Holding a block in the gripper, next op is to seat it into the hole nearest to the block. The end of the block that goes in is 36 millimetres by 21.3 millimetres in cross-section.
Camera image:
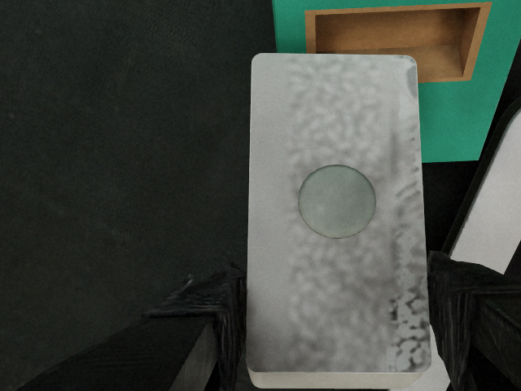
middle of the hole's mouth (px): (393, 47)
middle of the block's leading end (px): (331, 81)
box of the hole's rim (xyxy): [315, 7, 480, 83]
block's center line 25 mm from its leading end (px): (332, 180)
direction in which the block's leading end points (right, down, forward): [0.00, -0.97, 0.25]
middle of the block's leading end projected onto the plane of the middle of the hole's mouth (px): (329, 52)

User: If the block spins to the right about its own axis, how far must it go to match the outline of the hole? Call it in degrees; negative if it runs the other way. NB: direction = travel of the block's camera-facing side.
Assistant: -3.0

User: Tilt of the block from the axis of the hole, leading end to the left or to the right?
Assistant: right

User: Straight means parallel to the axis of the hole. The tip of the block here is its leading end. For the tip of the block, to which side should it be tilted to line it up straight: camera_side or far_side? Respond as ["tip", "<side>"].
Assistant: ["tip", "far_side"]

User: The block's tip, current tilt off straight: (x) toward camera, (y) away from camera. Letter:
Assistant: x
